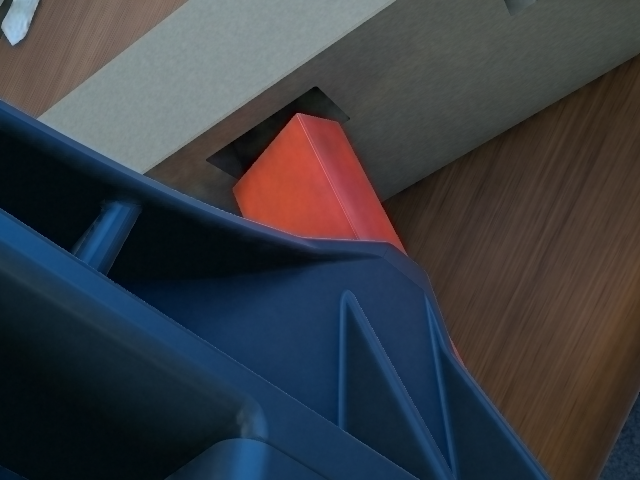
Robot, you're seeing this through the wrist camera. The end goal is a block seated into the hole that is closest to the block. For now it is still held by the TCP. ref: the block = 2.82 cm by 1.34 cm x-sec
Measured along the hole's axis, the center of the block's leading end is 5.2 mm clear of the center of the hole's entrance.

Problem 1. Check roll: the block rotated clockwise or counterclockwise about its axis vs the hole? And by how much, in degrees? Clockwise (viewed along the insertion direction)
20 deg counterclockwise
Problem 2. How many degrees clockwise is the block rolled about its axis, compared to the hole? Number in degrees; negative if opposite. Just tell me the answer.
-20
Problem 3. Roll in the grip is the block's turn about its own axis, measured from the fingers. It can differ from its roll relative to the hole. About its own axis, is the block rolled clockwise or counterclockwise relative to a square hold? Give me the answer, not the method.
counterclockwise
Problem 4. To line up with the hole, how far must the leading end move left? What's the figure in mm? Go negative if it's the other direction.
-0.3
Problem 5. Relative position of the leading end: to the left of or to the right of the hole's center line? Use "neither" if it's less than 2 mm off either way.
neither
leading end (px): [283, 155]
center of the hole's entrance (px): [278, 139]
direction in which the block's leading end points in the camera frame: [-0.38, -0.83, 0.42]
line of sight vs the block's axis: 57 deg
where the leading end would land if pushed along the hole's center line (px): [277, 138]
